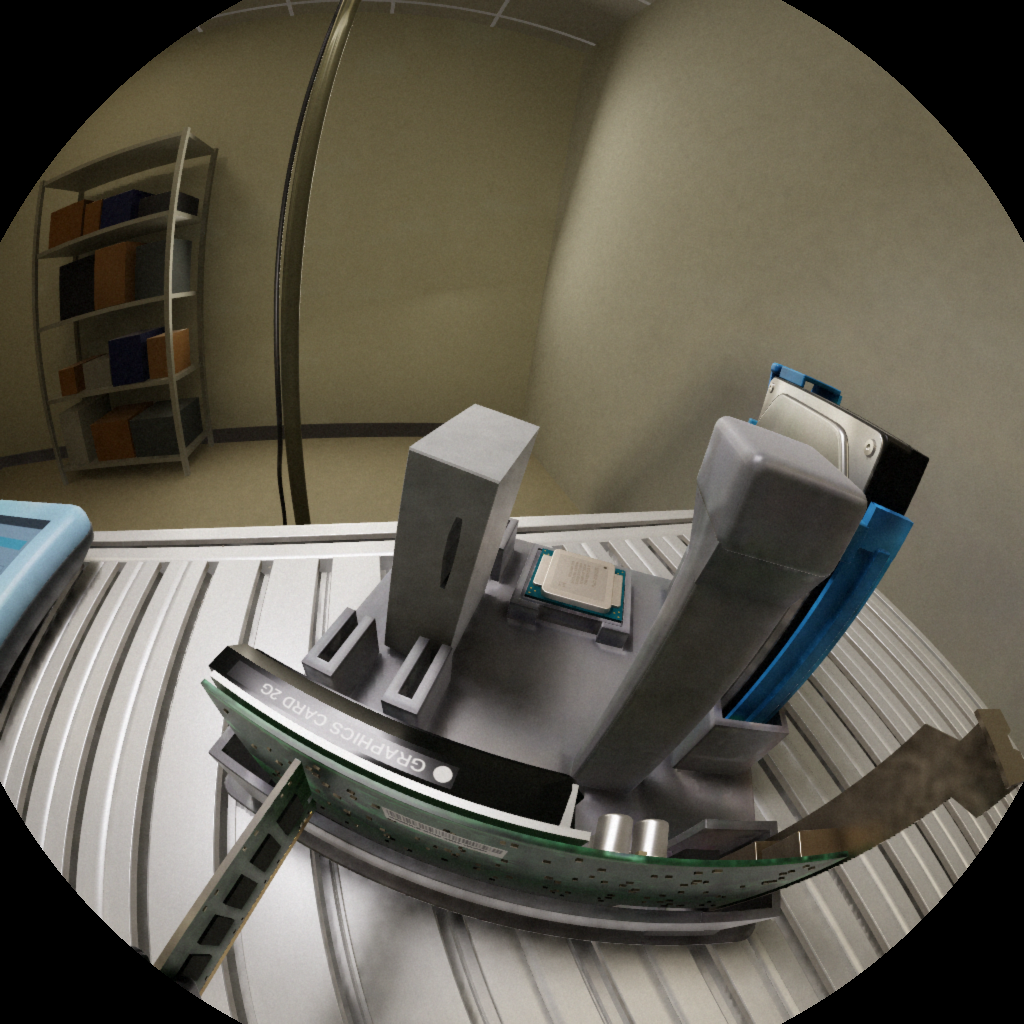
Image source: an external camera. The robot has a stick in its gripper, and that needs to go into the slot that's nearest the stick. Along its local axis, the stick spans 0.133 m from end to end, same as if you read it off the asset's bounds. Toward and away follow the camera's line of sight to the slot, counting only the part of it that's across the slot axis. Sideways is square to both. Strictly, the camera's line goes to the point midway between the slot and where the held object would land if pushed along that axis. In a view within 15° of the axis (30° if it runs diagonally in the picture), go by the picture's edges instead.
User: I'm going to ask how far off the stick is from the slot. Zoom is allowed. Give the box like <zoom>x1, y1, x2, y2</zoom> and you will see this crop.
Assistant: <zoom>110, 420, 610, 920</zoom>
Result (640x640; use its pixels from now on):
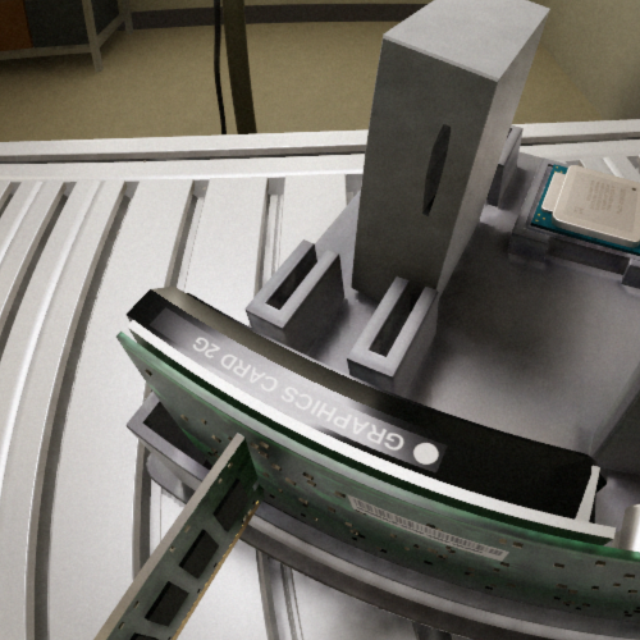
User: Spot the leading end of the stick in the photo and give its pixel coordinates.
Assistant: [252, 469]
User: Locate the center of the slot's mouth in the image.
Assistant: [434, 173]
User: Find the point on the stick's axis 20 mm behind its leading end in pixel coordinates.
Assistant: [196, 555]
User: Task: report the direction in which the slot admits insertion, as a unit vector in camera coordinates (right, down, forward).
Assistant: [0.26, -0.46, 0.85]
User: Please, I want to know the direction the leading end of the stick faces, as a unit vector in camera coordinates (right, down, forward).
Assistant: [0.23, -0.39, 0.89]
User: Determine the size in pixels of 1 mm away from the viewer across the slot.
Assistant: 2.8
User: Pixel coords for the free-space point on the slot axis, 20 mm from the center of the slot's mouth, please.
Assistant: [402, 218]
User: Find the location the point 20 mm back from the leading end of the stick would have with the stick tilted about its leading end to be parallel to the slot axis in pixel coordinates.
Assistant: [198, 556]
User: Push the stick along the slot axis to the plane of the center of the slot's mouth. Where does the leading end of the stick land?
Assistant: [430, 194]
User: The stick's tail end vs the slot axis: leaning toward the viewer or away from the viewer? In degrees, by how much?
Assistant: toward, 4.9°
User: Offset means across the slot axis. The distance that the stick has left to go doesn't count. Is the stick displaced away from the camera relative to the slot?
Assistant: Yes
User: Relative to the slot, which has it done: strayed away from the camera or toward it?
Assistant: away
